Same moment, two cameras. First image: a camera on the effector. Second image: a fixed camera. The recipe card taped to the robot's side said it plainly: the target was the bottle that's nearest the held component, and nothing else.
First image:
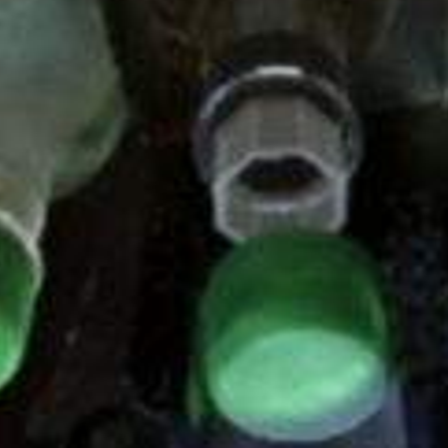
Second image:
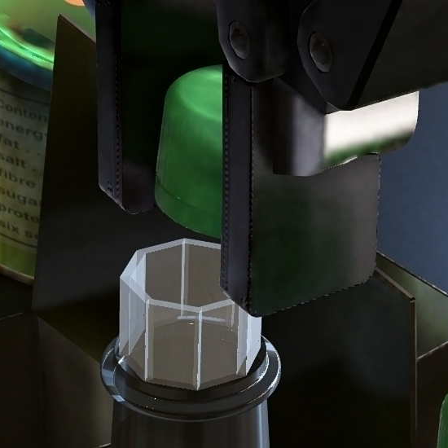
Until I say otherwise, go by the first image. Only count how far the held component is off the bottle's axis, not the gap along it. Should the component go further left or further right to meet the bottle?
left

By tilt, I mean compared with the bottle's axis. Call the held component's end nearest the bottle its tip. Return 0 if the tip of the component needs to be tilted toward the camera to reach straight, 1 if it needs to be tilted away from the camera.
1

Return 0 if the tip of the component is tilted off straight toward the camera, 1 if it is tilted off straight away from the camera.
0

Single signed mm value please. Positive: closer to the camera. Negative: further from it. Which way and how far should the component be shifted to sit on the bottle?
9.2

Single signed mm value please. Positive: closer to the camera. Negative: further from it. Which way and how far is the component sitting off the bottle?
-9.2

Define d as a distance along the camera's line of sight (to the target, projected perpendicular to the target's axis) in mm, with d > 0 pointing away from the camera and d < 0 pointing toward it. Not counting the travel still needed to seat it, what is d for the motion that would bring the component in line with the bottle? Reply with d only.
-9.2
